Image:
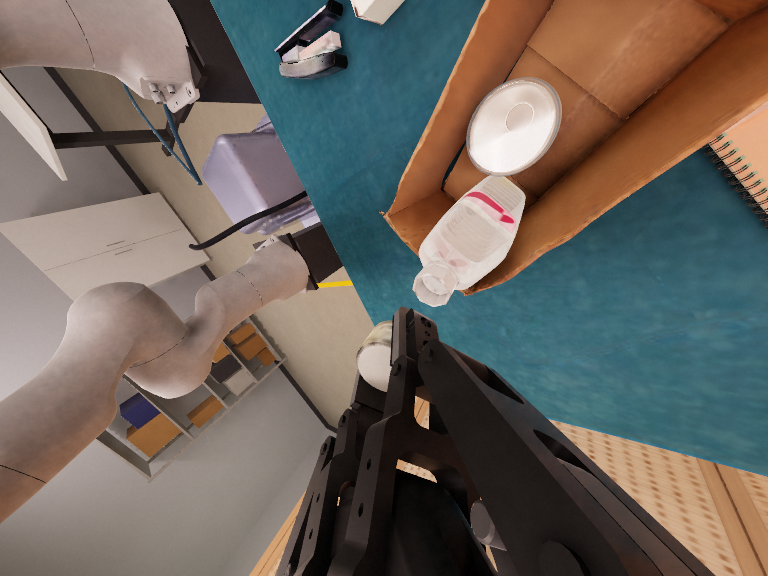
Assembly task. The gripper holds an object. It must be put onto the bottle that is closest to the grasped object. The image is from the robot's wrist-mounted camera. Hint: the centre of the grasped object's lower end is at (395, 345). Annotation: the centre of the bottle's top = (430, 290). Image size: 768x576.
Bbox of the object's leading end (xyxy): [370, 320, 423, 368]
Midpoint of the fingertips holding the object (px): (394, 344)
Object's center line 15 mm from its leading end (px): (386, 361)
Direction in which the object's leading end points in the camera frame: [0.35, -0.34, 0.87]
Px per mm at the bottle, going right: 1.5
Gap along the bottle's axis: 40.0 mm
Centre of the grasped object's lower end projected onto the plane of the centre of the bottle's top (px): (423, 305)
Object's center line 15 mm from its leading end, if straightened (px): (382, 364)

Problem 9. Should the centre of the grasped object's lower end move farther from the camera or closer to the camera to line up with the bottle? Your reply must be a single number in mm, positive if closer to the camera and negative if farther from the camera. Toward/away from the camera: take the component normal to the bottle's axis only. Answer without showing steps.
14.9

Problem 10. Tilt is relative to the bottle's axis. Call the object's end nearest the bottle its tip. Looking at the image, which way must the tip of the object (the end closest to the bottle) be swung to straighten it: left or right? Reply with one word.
right

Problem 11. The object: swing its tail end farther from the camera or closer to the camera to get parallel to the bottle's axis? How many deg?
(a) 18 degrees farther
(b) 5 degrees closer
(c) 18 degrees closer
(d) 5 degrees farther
a
